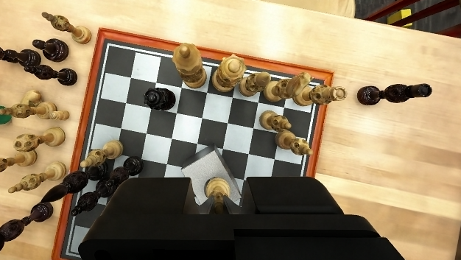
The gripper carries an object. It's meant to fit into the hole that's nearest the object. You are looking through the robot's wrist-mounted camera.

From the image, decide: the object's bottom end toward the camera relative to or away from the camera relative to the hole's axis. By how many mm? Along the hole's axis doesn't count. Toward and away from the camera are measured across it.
Toward, 4.0 mm

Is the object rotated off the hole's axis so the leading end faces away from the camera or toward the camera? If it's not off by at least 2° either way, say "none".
Away

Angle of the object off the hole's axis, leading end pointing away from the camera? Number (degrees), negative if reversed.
13

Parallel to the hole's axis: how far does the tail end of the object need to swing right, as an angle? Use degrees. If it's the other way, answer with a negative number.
1
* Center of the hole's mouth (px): (215, 189)
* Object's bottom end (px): (217, 190)
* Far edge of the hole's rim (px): (216, 201)
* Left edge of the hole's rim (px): (203, 190)
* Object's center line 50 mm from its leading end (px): (218, 204)
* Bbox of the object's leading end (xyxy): [205, 177, 230, 204]
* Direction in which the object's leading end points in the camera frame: [0.04, 0.25, 0.97]

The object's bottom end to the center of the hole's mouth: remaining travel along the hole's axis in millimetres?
Unclear at this size: roughly 5 to 30 mm. A closer look would help.
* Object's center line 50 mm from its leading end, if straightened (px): (220, 218)
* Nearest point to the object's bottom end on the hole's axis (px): (216, 194)
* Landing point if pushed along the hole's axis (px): (217, 185)
